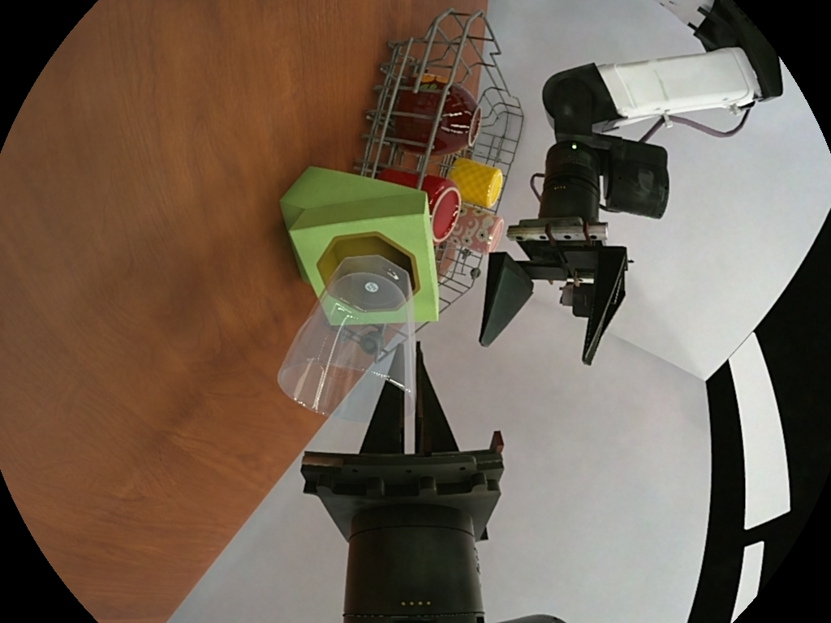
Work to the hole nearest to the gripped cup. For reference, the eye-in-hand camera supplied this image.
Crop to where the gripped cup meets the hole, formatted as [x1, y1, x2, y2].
[250, 200, 540, 490]
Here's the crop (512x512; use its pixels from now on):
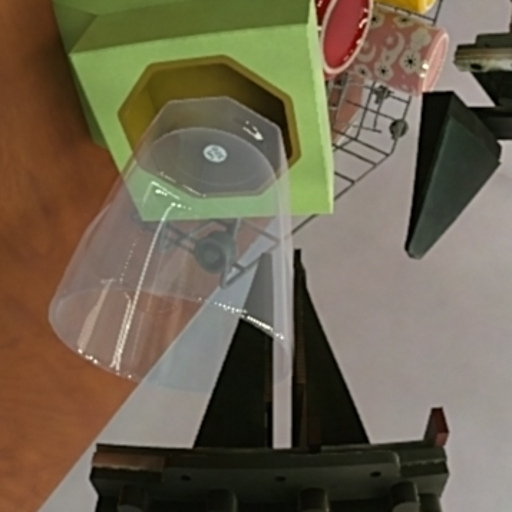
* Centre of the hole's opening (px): (208, 134)
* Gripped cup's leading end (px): (215, 150)
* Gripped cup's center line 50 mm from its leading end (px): (193, 245)
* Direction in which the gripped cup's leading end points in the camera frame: [0.08, -0.76, 0.64]
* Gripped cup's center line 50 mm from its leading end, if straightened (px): (193, 239)
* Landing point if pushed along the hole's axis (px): (219, 136)
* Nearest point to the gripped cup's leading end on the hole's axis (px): (204, 148)
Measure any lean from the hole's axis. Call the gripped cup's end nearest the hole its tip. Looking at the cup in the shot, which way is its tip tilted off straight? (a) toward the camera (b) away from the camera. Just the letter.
a
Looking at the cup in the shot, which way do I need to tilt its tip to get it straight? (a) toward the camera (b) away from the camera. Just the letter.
b
